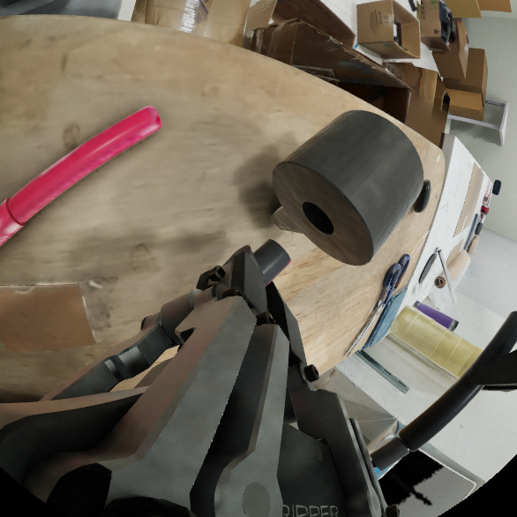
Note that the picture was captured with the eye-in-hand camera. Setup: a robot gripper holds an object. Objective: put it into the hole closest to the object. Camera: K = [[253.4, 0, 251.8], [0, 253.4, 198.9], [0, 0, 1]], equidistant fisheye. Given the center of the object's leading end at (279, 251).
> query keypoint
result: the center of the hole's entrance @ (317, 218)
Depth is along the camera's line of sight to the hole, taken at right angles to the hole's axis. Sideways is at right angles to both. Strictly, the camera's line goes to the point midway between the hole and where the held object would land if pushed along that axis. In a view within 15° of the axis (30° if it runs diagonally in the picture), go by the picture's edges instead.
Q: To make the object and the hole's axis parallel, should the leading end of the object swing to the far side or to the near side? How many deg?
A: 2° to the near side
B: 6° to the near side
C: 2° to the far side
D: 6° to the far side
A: B
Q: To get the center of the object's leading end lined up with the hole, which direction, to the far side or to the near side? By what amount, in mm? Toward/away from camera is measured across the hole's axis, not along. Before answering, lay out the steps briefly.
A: Leading end at (279, 251), hole at (317, 218)
Gap along the axis ≈ 24.1 mm
Pushed straight in, it lands at (314, 218)
Its miss has a component of 2.8 px to the far side
Scale that way ≈ 0.79 px/mm
Offset = 2.8 / 0.79 = 3.5 mm
So: Near side, 3.5 mm
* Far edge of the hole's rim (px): (312, 223)
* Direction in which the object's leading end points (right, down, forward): [0.73, -0.59, 0.36]
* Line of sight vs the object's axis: 72°
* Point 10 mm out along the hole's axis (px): (303, 232)
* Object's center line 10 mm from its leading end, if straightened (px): (263, 265)
